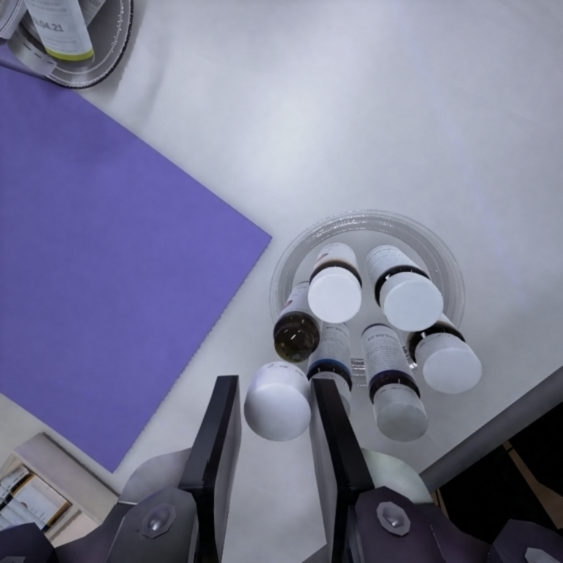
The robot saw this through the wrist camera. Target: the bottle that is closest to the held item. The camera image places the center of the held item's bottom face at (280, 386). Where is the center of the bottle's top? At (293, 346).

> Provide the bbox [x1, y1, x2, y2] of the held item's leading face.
[252, 361, 309, 411]
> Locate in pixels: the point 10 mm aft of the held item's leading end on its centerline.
(278, 406)
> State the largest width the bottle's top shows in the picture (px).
39 px
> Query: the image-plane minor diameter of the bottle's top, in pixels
33 px
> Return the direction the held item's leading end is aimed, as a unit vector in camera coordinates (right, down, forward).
[0.07, -0.25, 0.97]
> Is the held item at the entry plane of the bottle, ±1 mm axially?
No
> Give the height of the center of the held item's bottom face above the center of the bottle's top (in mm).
31.4 mm
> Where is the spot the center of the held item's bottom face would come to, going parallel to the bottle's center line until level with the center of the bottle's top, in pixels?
(294, 342)
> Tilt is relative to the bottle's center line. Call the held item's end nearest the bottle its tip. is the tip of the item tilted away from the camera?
yes
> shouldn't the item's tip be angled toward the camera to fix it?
yes
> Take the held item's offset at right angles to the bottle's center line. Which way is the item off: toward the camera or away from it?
Toward the camera, 1.9 mm.
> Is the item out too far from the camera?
No
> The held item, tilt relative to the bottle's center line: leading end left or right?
Left
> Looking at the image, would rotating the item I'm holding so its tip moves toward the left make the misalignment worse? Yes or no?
Yes
